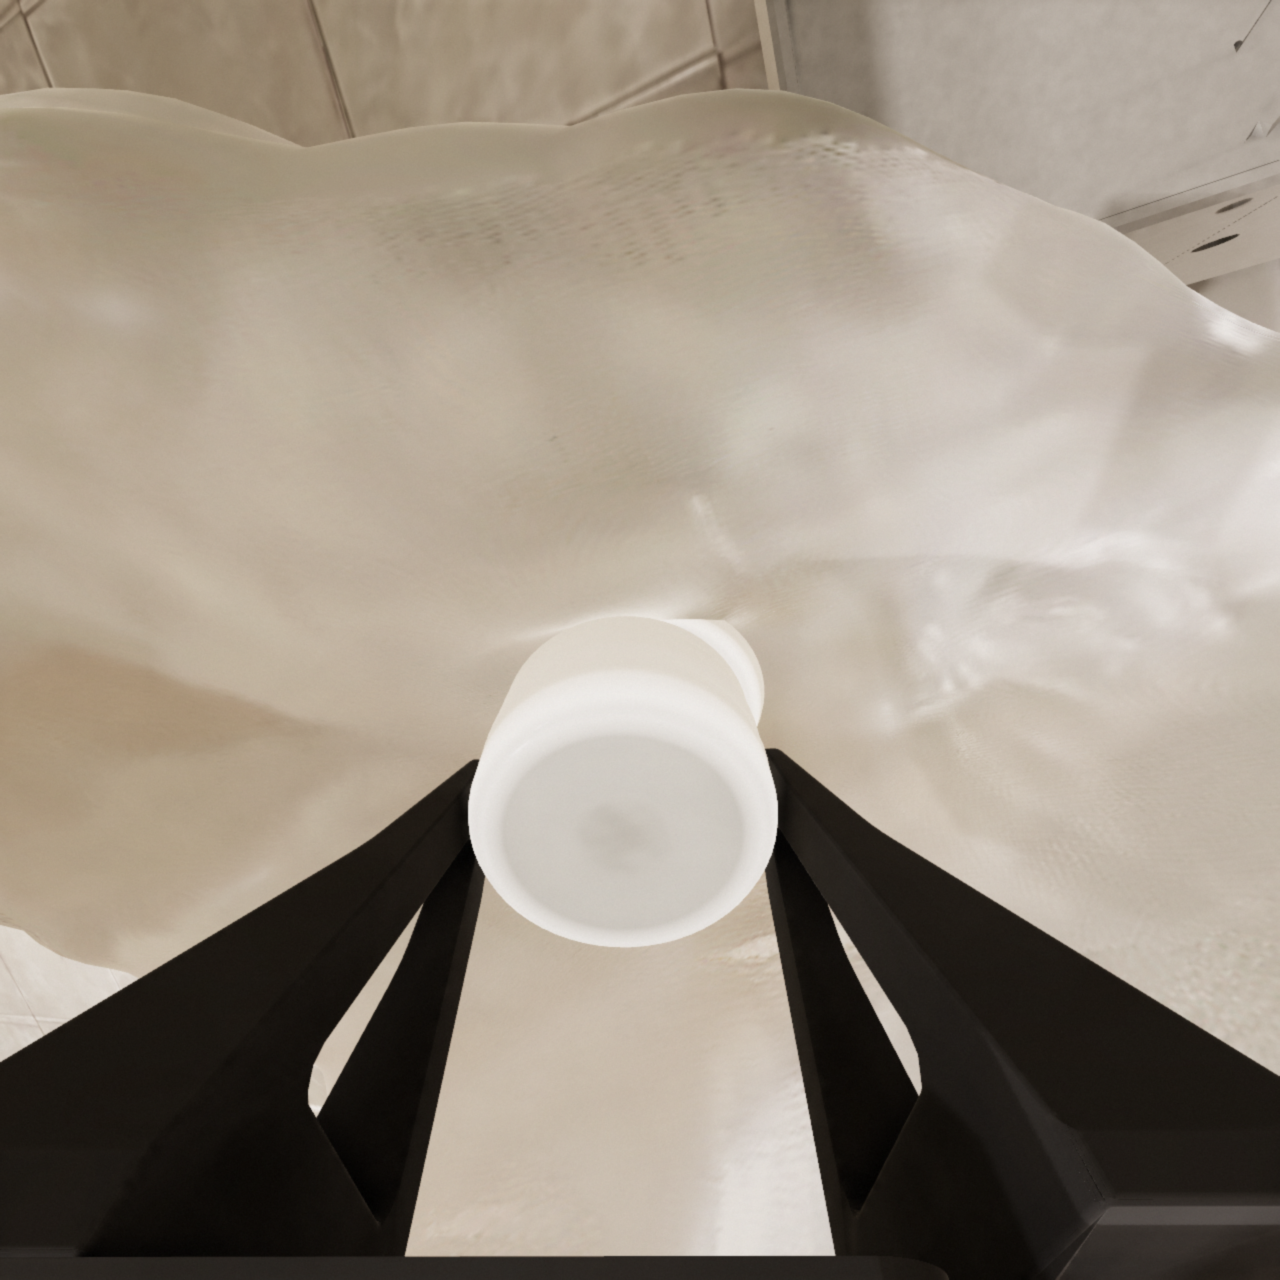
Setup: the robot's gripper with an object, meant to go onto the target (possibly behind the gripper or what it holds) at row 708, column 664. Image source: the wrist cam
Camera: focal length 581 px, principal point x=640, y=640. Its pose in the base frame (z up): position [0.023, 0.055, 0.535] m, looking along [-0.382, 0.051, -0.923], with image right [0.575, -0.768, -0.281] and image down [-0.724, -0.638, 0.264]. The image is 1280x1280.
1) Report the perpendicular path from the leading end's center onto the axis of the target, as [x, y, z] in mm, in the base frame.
[-9.2, -5.4, 0.0]

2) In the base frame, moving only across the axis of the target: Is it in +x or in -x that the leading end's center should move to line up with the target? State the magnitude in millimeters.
-x, 9 mm

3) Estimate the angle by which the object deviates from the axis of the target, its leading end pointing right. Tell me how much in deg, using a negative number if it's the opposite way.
-16.5

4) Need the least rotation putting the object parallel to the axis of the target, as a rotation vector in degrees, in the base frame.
[-17, -5, 0]

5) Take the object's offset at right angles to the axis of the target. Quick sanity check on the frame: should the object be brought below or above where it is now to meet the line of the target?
Below

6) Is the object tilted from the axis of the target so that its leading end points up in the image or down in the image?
Up

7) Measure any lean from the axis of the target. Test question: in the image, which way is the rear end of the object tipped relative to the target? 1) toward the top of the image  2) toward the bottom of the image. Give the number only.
2

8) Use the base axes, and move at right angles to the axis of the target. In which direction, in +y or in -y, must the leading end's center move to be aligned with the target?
-y
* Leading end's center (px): x=626, y=731
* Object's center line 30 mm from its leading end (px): x=623, y=821
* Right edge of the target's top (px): x=752, y=718
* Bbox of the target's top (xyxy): [584, 624, 752, 786]
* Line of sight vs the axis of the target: 26.3°
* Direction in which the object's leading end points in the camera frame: [0.00, -0.37, 0.93]
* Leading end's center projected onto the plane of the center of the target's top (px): x=669, y=674
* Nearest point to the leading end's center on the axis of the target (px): x=621, y=774
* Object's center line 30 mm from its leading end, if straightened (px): x=573, y=803
